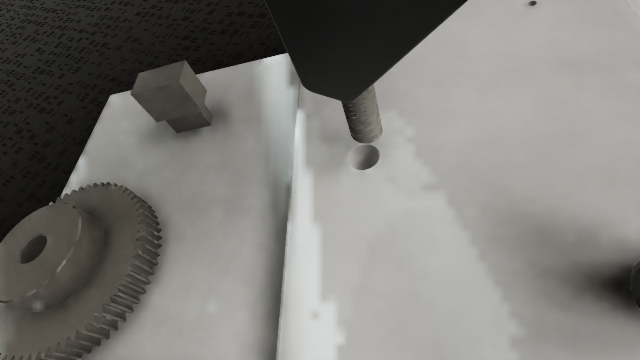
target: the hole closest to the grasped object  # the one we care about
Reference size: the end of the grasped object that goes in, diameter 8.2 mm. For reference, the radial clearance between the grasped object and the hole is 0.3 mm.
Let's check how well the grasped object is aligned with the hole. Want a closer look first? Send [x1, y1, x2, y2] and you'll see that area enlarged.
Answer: [330, 90, 450, 210]
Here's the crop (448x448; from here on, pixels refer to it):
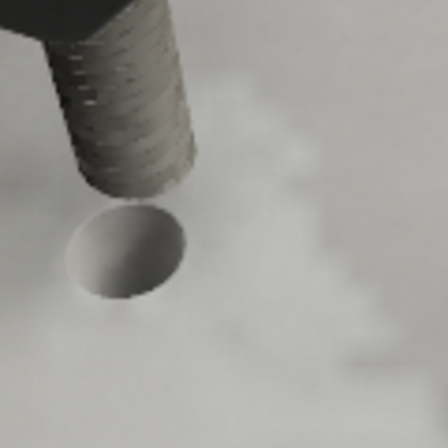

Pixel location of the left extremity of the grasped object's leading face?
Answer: [79, 175]

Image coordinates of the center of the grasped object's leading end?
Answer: [137, 158]

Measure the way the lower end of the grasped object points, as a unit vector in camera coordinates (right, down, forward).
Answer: [0.26, 0.56, 0.79]

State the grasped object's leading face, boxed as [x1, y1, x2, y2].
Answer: [78, 114, 196, 203]

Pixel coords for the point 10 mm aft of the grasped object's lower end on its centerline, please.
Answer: [112, 55]

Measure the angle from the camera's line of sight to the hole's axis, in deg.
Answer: 38.7°

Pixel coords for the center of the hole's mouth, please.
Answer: [125, 249]

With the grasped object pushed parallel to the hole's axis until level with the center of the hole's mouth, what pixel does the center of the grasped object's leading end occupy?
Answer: [164, 255]

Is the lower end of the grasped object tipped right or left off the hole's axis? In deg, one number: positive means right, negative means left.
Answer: -1.5

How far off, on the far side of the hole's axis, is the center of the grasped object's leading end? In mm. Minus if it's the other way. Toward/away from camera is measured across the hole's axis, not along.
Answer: -1.7

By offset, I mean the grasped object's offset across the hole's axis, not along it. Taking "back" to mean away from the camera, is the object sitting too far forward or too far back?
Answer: too far forward

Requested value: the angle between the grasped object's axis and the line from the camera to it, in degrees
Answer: 42.7°

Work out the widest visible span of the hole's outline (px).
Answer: 117 px

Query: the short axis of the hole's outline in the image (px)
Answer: 89 px

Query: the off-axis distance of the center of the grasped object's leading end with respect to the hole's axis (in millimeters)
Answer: 3.2 mm
